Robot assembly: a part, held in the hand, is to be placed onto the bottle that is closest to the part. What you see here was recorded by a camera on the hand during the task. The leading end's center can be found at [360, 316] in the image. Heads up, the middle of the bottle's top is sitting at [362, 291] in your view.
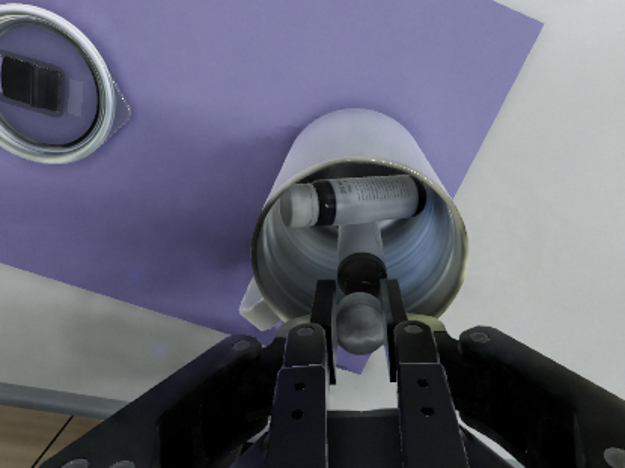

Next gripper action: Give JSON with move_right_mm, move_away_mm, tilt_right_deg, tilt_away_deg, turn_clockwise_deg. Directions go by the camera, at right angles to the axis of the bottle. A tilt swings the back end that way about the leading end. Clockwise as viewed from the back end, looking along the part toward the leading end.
{"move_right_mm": 1.9, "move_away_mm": -2.8, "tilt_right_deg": 0, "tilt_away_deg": 15, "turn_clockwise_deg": 0}
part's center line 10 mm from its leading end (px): [360, 326]
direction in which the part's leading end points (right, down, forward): [0.03, -0.09, 1.00]
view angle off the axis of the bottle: 35°
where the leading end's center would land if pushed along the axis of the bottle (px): [359, 296]
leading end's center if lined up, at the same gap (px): [364, 310]
